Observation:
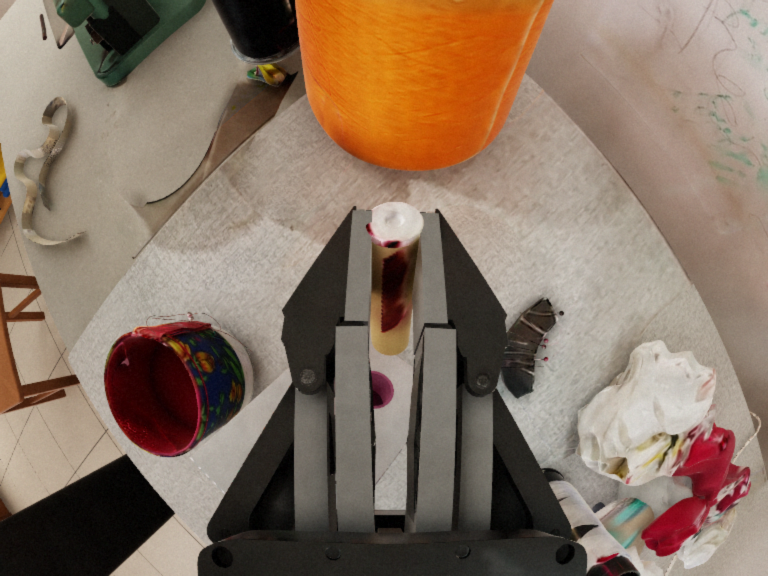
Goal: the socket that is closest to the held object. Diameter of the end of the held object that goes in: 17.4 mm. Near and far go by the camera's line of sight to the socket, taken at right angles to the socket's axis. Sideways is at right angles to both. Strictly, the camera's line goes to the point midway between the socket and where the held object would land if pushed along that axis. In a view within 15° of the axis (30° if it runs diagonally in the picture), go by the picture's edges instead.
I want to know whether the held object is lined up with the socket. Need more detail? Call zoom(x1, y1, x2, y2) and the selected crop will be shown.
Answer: zoom(310, 220, 530, 440)
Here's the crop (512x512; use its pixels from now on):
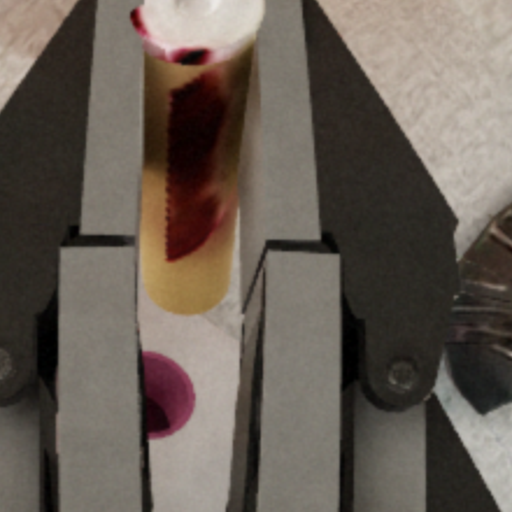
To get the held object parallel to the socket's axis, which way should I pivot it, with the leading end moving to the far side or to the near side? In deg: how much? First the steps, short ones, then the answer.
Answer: Leading end at (186, 277)
50 mm back along its center line: (192, 107)
If it were straight, that would be at (268, 91)
The difference has a component of 37.6 px to the near side
At about 4.3 px/mm, that's 37.6 / 4.3 = 8.7 mm
Its tail end leans asin(8.7 / 50) = 10° that way, so its leading end points to the far side
Answer: near side, 10°
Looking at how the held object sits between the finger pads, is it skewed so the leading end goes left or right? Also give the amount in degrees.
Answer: right, 2°
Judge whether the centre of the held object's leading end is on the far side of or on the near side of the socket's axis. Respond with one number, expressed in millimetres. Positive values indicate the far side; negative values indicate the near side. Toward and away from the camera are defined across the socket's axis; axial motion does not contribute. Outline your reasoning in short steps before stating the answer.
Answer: Leading end at (186, 277), socket at (147, 393)
Gap along the axis ≈ 35.3 mm
Pushed straight in, it lands at (148, 363)
Its miss has a component of 28.3 px to the far side
Scale that way ≈ 3.79 px/mm
Offset = 28.3 / 3.79 = 7.5 mm
Answer: 7.5
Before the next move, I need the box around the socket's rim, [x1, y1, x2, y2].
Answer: [105, 356, 188, 432]
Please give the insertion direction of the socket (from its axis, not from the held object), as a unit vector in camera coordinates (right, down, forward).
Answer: [-0.24, 0.67, 0.71]
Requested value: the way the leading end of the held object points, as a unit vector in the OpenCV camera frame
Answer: [0.00, 0.61, 0.79]
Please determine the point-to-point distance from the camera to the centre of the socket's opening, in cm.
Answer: 18.7 cm
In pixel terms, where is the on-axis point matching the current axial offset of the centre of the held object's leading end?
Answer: (186, 311)
